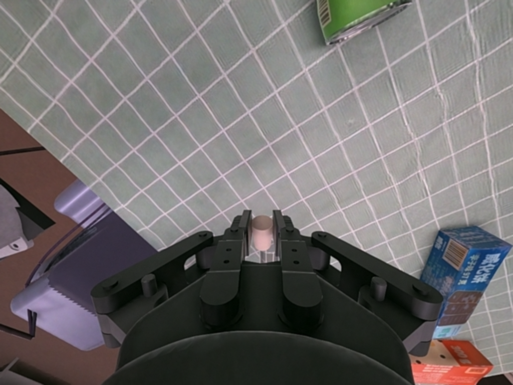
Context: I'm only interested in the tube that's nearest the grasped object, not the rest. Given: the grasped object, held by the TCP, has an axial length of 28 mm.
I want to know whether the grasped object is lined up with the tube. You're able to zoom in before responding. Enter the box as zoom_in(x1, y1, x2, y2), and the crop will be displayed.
zoom_in(220, 180, 320, 280)
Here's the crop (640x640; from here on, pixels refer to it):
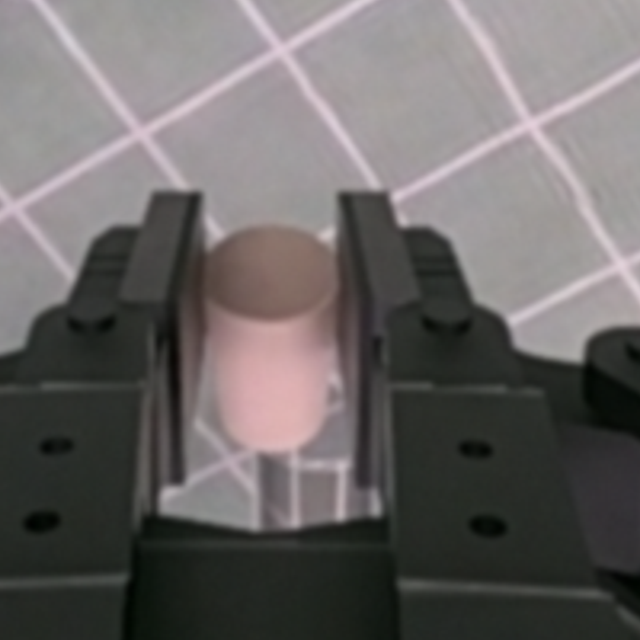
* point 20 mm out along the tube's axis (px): (318, 305)
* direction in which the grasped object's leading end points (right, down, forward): [0.03, 0.83, 0.56]
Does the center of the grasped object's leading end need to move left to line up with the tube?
no
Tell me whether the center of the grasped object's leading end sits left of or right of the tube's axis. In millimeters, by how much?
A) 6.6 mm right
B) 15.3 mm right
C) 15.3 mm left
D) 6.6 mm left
D
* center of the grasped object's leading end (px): (272, 410)
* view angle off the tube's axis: 48°
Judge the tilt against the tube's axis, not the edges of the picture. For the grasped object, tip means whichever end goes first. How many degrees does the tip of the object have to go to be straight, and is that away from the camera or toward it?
8°, toward the camera
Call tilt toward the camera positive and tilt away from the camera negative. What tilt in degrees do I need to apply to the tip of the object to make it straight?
+8°
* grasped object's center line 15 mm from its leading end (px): (271, 338)
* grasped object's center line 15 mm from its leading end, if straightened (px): (271, 327)
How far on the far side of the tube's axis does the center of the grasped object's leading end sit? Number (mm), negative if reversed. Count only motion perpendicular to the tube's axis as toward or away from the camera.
-0.8
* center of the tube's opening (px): (317, 416)
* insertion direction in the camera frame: [0.02, 0.90, 0.44]
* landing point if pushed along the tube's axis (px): (272, 419)
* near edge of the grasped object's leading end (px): (271, 454)
